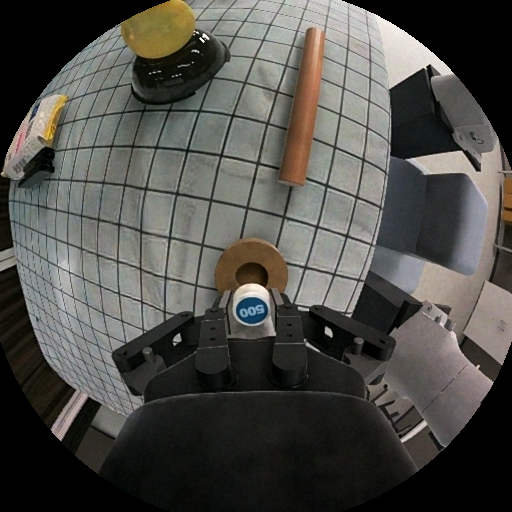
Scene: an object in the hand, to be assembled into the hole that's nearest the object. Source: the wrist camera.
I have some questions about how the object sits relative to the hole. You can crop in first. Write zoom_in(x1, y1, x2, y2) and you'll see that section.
zoom_in(210, 230, 310, 330)
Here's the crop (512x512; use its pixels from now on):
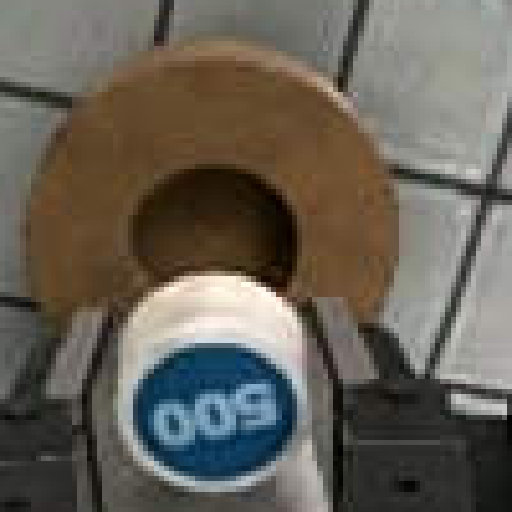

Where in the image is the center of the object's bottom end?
[213, 360]

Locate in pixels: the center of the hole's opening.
[213, 248]

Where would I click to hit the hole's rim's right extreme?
[300, 242]

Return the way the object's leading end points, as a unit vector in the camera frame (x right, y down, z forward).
[-0.04, -0.27, 0.96]

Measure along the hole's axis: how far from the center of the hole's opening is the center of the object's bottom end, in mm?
Unclear at this size: roughly 24 to 43 mm. A closer look would settle it.

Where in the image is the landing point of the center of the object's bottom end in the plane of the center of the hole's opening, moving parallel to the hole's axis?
[209, 288]

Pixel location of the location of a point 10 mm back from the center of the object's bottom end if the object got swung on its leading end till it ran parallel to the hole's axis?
[214, 390]

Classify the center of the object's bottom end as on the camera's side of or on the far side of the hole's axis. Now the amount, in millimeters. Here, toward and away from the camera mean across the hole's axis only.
8.4 mm to the far side

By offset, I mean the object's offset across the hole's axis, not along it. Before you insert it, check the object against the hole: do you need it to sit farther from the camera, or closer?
Closer
